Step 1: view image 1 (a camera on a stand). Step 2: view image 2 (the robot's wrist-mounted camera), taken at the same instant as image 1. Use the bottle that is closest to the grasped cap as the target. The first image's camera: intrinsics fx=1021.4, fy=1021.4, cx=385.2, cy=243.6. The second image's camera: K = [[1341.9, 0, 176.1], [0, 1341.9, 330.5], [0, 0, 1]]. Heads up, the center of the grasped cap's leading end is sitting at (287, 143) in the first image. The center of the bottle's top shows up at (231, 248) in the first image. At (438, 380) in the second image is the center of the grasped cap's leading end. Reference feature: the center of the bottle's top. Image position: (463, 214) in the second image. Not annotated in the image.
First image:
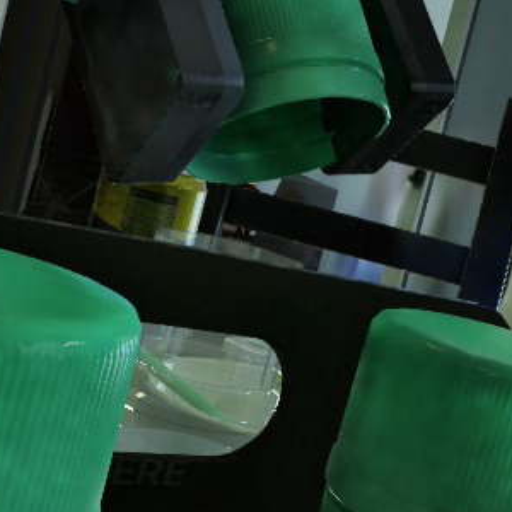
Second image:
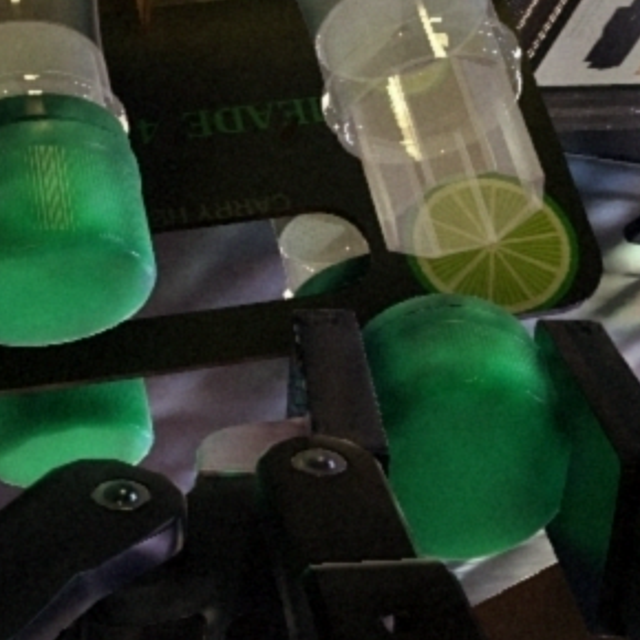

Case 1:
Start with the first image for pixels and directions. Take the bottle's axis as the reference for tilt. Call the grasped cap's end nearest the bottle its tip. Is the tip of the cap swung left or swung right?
It's swung right.

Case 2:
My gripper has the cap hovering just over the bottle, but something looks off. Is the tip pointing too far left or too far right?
Too far right.

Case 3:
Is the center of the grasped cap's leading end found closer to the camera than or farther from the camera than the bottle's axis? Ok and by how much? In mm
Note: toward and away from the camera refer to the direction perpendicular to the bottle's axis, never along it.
14.2 mm closer

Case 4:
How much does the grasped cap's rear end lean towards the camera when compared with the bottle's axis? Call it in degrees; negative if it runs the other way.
-24

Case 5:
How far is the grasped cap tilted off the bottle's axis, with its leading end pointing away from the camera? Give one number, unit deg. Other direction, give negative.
-24
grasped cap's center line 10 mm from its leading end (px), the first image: (267, 66)
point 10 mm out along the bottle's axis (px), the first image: (251, 175)
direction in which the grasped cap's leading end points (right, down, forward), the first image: [0.26, 0.94, -0.23]
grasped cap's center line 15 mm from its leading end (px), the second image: (456, 449)
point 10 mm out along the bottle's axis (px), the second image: (487, 284)
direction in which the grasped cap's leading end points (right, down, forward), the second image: [0.03, -0.50, 0.87]
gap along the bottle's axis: 15.5 mm
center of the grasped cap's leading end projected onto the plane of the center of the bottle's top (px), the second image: (406, 274)
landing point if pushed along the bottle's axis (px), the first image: (253, 269)

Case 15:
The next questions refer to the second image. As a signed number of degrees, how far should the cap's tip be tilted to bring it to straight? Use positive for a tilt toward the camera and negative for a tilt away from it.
+35°

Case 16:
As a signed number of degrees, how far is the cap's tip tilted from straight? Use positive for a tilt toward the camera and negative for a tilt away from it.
-35°

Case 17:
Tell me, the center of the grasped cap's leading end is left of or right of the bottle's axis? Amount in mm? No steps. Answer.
9.0 mm left

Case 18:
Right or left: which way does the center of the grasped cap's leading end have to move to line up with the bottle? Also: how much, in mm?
9.0 mm right
